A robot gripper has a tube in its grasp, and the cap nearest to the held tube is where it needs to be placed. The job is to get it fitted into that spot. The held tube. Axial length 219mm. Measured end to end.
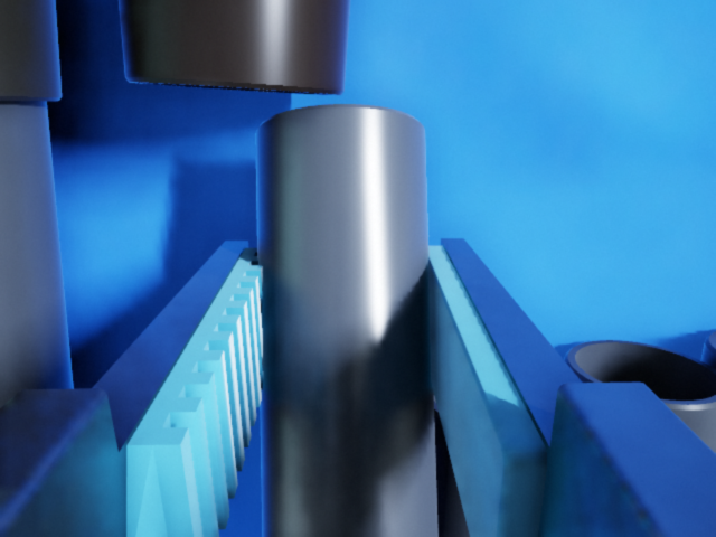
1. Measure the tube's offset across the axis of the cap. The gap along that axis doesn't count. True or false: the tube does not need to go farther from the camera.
True

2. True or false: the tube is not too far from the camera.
False

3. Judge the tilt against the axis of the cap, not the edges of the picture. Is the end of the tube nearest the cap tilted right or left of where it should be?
left

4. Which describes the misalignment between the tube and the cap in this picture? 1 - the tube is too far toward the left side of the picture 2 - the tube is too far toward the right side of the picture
2

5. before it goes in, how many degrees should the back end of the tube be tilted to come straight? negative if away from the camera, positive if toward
-19.2°
